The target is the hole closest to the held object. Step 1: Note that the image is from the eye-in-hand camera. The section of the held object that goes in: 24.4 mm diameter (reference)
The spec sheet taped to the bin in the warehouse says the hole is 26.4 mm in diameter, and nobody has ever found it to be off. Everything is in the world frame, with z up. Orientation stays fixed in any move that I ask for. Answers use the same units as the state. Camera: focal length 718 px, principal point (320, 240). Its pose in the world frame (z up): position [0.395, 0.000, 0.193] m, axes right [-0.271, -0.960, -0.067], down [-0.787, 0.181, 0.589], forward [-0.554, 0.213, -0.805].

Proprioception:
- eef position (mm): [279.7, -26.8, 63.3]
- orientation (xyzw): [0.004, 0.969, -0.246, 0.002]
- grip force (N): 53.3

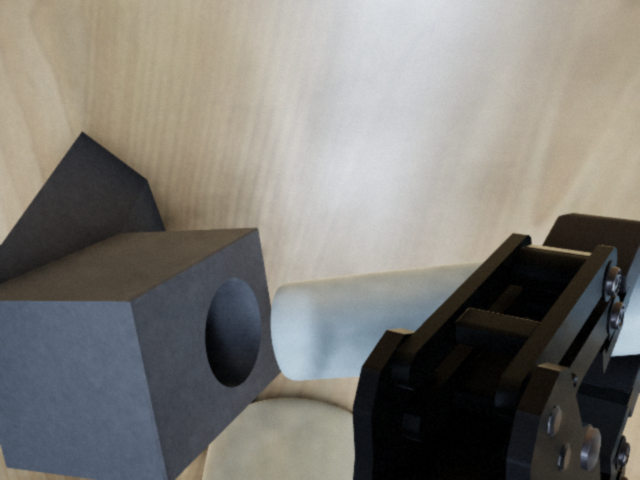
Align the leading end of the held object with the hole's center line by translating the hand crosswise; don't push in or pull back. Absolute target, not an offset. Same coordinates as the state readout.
[285.4, -25.3, 69.4]
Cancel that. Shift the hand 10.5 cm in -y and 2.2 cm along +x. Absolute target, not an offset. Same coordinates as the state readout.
[301.7, -131.8, 63.3]
